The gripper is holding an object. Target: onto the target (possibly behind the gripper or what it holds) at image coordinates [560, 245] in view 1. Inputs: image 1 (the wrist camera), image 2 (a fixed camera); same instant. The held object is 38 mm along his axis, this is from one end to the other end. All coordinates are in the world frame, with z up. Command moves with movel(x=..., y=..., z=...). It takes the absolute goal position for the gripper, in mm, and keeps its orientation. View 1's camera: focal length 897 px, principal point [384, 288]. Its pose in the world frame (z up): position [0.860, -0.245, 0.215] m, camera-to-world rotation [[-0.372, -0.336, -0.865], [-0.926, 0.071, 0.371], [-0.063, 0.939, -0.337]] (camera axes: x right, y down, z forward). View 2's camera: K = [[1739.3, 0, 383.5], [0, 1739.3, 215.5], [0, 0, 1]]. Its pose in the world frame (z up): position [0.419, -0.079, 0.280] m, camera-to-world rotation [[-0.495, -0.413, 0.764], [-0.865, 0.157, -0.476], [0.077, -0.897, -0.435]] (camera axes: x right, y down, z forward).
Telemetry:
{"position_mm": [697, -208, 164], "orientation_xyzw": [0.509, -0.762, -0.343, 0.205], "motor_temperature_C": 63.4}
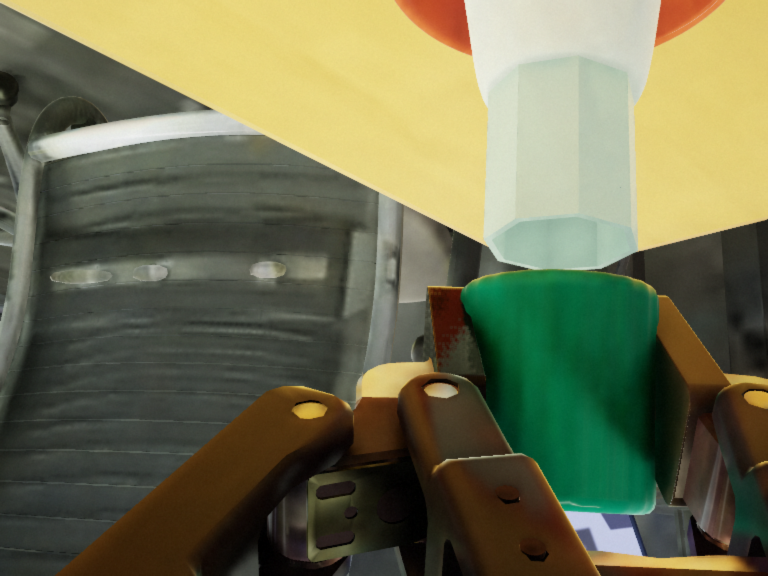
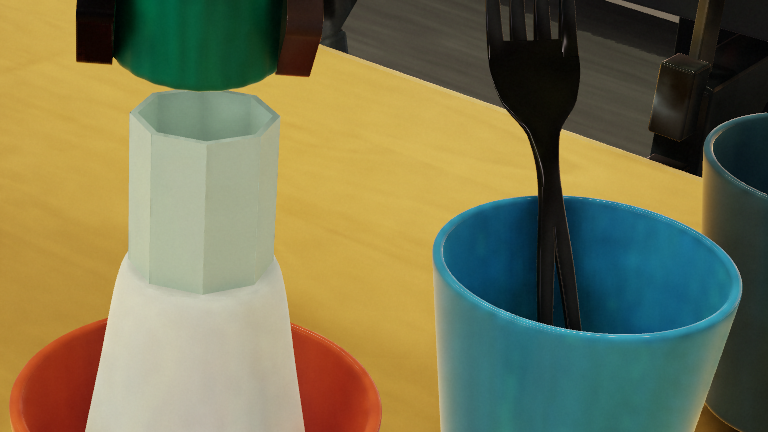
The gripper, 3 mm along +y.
movel(x=697, y=-205, z=164)

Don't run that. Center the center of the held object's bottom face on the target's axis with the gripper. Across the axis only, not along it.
movel(x=691, y=-207, z=164)
